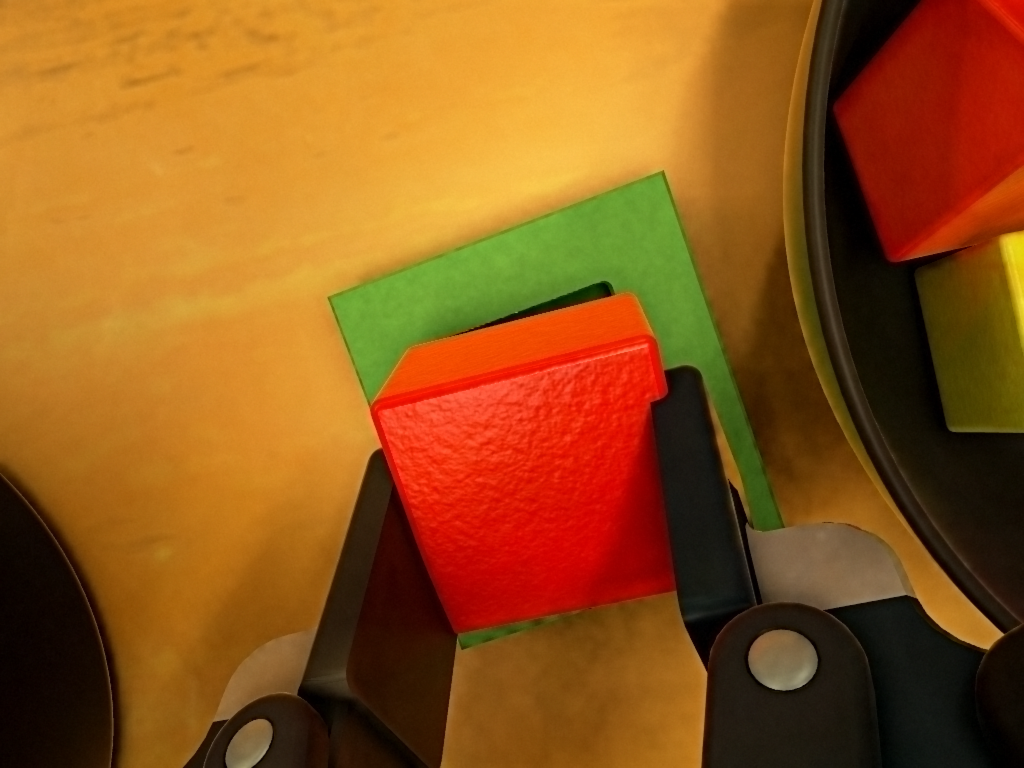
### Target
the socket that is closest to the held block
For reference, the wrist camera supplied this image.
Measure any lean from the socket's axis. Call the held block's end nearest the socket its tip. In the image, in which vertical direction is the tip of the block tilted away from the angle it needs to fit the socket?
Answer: Up
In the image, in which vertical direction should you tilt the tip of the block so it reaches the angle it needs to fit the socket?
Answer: Down
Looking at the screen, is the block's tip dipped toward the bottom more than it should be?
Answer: No
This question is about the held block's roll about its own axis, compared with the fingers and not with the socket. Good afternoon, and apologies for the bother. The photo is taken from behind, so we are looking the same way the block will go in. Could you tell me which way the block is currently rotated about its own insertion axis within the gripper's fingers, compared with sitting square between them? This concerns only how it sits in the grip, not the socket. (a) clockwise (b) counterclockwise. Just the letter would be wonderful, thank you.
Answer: a
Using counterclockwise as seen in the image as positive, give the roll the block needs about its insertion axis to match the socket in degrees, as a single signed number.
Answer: 5
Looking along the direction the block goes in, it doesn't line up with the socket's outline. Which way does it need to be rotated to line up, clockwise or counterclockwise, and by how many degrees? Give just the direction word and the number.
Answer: counterclockwise 5
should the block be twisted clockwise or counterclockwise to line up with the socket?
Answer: counterclockwise
